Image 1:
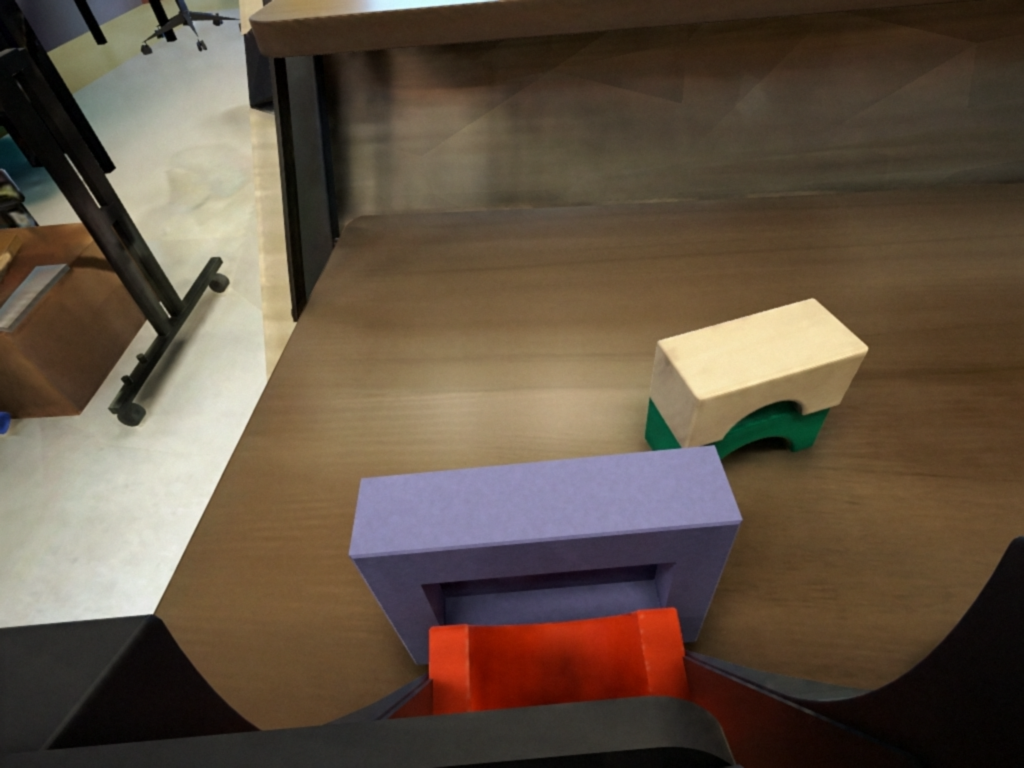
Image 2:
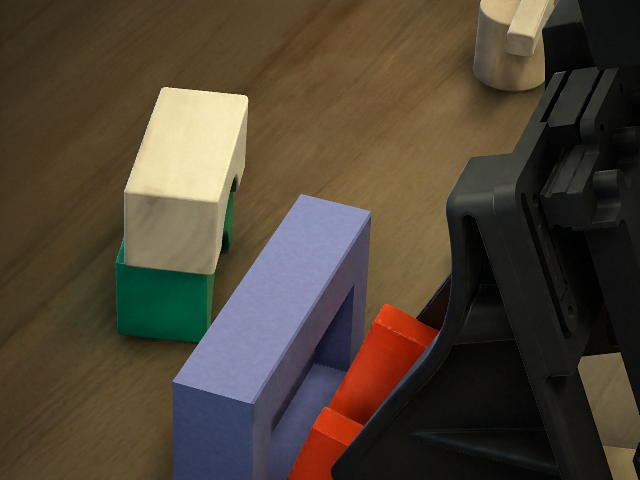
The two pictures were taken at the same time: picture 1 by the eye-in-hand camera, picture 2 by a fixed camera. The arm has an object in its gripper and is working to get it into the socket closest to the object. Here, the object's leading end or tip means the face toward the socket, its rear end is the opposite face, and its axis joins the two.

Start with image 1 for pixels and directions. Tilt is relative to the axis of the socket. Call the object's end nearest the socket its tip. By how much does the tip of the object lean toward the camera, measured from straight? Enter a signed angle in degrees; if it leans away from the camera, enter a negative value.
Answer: 17°
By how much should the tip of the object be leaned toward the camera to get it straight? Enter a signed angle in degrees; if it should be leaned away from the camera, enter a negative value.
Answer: -17°
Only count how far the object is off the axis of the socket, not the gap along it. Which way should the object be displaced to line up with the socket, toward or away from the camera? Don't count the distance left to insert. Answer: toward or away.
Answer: away
